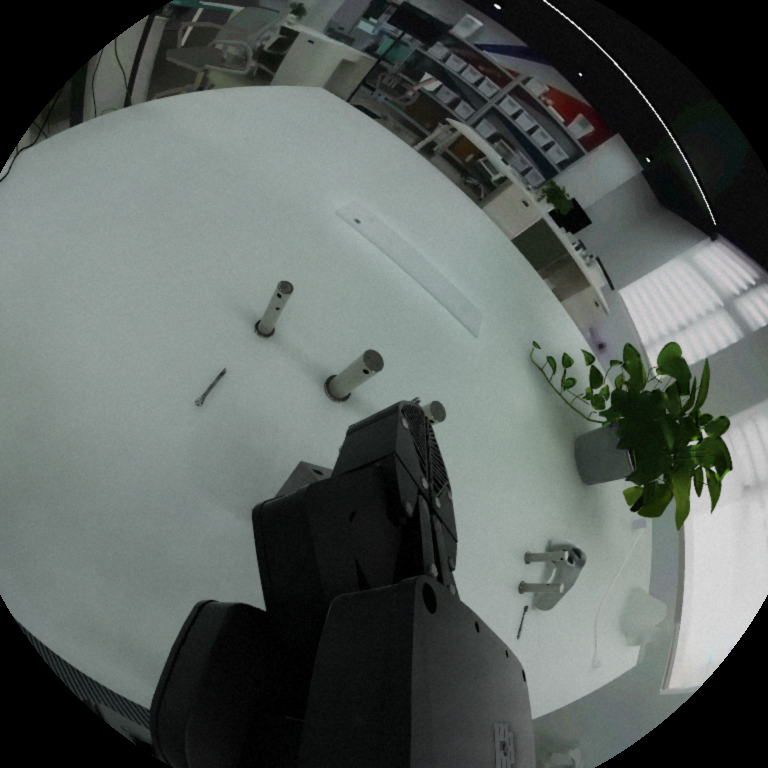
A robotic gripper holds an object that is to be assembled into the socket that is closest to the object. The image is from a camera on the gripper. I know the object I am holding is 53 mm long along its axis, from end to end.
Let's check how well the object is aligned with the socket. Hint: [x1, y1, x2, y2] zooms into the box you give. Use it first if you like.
[260, 420, 360, 520]
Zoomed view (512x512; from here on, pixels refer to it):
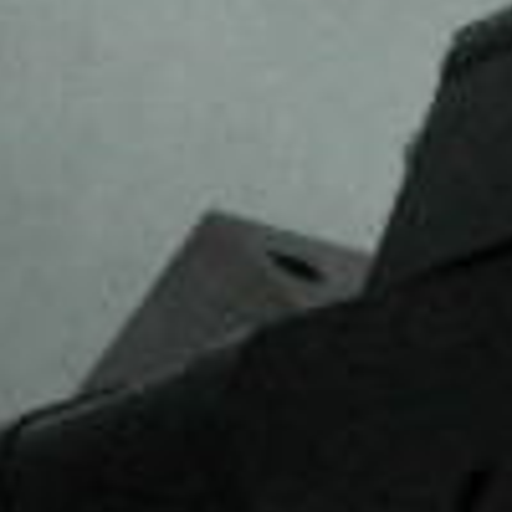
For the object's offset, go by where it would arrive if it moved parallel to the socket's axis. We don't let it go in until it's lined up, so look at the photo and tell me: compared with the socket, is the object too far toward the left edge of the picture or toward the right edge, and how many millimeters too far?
Toward the right edge, 3 mm
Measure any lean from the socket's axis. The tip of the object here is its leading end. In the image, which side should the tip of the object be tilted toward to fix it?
Right
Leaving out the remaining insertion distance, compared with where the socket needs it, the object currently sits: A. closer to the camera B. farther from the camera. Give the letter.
A
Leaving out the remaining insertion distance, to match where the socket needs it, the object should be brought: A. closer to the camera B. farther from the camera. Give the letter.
B
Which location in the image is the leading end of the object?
(407, 170)
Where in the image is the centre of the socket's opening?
(296, 267)
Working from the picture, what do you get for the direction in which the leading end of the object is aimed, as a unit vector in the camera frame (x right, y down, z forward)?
[-0.83, 0.55, -0.07]
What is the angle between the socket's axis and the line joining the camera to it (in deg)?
75 degrees
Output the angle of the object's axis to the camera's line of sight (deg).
80 degrees
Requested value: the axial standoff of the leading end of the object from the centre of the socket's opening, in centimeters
1.7 cm
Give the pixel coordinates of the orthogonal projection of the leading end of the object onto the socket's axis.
(386, 146)
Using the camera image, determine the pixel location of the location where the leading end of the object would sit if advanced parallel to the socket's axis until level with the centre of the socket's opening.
(314, 294)
